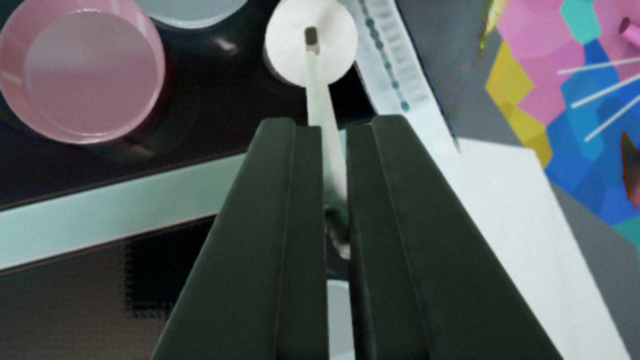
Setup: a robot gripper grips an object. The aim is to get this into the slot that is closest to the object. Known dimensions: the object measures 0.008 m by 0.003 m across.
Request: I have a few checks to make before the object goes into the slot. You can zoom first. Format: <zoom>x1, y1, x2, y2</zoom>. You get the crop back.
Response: <zoom>260, 0, 360, 100</zoom>
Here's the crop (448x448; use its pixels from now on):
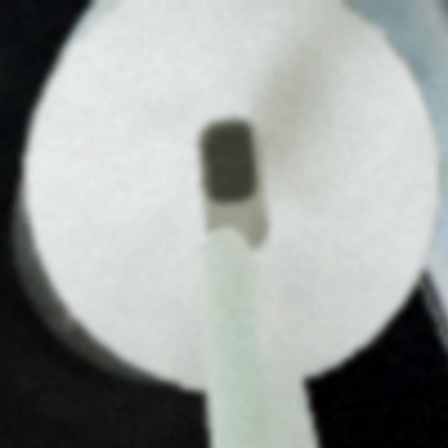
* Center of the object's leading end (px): [245, 287]
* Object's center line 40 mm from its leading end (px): [266, 431]
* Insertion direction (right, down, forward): [-0.03, -0.33, 0.94]
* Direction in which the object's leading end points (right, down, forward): [-0.03, -0.35, 0.93]
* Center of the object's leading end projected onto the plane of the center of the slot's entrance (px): [236, 234]

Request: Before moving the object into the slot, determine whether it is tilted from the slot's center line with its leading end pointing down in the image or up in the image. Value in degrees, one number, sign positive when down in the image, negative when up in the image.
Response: -1.2

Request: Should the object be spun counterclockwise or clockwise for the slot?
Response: Clockwise

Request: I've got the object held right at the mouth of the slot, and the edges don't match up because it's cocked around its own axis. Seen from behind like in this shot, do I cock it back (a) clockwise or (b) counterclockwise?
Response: a

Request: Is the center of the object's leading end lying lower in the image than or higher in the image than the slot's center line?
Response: Lower

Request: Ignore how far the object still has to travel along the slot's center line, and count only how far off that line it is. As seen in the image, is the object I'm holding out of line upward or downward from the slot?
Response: downward
